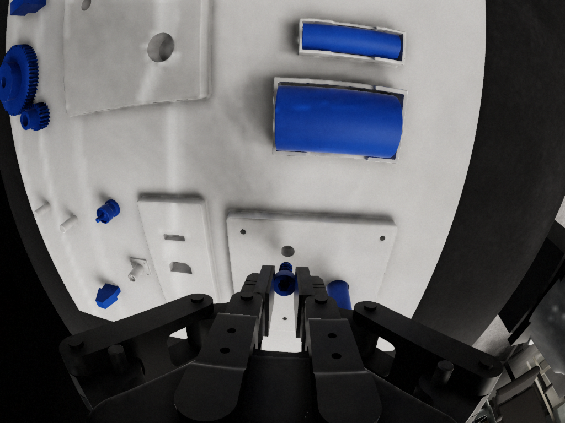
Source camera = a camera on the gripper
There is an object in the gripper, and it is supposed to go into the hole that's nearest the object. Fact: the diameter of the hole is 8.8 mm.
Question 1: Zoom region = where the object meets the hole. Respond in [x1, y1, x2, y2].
[240, 210, 340, 310]
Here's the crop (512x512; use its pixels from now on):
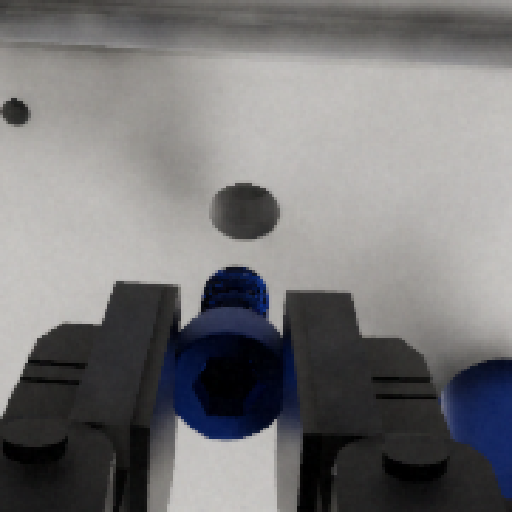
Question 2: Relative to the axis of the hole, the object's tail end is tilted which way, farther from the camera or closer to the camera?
closer
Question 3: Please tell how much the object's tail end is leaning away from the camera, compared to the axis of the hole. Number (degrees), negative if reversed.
-20
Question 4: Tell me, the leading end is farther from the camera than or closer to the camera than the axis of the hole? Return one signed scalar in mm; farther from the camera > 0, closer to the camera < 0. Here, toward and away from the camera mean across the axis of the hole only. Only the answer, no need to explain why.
4.3
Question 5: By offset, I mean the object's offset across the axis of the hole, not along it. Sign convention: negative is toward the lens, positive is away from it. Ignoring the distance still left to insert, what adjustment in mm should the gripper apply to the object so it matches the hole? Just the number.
-4.3
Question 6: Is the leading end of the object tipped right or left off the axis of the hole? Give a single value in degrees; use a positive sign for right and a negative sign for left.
0
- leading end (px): (235,296)
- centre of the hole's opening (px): (244,212)
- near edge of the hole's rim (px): (246,184)
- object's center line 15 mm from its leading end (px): (231,341)
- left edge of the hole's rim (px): (209,210)
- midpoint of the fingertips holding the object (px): (227,398)
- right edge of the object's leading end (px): (268,298)
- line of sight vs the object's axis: 20°
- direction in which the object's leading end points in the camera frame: [0.04, -0.13, 0.99]
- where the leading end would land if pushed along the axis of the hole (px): (239,238)
